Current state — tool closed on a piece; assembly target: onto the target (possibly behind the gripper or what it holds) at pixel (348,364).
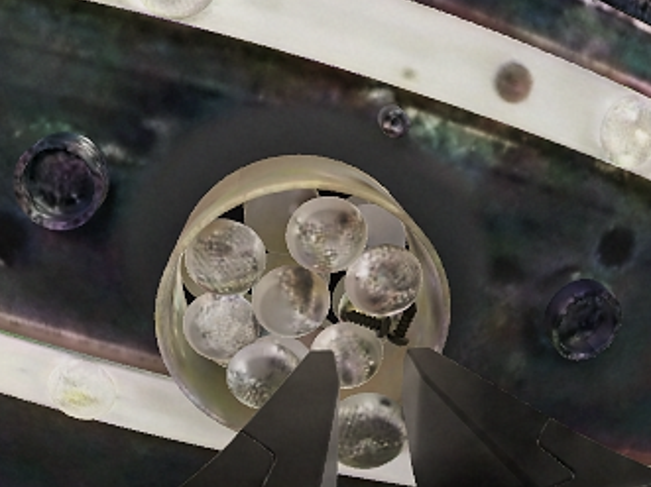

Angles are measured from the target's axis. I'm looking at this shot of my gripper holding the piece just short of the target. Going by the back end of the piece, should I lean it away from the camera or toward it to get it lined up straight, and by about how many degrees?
Away from the camera, 4°
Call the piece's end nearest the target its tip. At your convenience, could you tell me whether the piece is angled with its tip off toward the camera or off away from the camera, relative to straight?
Away
